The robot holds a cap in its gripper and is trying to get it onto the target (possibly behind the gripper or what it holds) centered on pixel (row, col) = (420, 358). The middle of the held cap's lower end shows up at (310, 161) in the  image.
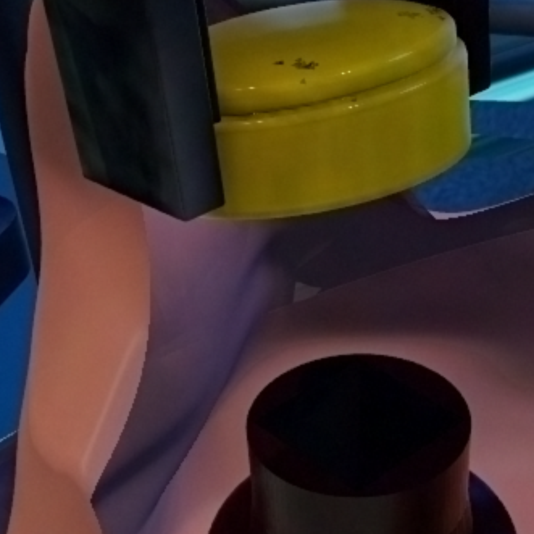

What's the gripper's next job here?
Tilt the cap's upper end 7° to the right and 11° toward the viewer, pivoting on its lower end. Shift the cap 5.1 mm to the right and 6.5 mm toward the viewer. Then guide it straight on.
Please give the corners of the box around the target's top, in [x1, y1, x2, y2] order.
[246, 353, 471, 497]
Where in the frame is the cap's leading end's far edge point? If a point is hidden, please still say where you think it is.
(314, 118)
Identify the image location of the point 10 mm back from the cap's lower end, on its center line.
(297, 80)
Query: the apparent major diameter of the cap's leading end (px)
321 px
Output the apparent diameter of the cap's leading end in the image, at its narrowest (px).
93 px
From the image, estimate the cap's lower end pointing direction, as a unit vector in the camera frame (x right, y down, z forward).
[0.16, 0.85, 0.50]
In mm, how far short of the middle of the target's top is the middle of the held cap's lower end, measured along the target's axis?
37.0 mm
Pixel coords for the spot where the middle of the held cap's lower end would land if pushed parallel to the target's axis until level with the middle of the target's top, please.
(321, 393)
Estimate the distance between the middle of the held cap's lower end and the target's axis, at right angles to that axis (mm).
8.3 mm
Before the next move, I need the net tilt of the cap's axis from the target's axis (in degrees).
13°
